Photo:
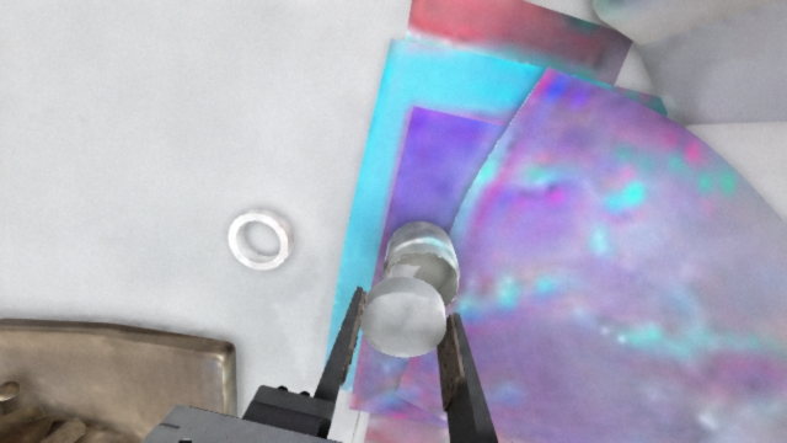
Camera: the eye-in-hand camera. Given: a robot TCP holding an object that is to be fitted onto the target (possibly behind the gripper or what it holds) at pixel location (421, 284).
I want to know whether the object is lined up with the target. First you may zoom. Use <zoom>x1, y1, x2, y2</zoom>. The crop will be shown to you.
<zoom>290, 210, 460, 380</zoom>
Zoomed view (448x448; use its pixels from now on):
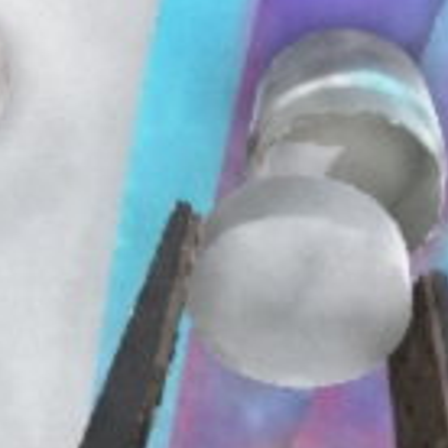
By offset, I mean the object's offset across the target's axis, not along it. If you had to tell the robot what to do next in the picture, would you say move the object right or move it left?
I'd say move it right.
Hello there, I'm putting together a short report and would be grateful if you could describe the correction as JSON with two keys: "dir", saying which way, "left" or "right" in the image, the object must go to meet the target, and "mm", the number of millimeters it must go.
{"dir": "right", "mm": 11.1}
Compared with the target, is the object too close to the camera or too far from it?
Too far
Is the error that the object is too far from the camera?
Yes
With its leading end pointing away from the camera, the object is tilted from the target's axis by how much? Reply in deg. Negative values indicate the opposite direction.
-8
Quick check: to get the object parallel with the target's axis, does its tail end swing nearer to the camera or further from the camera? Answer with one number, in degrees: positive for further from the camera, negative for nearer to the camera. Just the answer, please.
-8
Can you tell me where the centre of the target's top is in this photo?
(346, 195)
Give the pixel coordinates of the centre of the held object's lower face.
(299, 259)
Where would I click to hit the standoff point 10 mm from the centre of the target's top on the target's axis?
(348, 218)
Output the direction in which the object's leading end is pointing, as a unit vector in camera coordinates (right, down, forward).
[0.07, -0.44, 0.90]
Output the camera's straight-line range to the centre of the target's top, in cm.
19.9 cm
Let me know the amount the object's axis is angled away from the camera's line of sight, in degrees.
42°
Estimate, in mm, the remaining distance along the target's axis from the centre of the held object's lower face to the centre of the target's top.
6.1 mm
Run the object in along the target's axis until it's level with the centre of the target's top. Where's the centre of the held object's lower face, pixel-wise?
(300, 245)
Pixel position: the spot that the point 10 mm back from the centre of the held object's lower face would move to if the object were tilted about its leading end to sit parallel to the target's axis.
(298, 285)
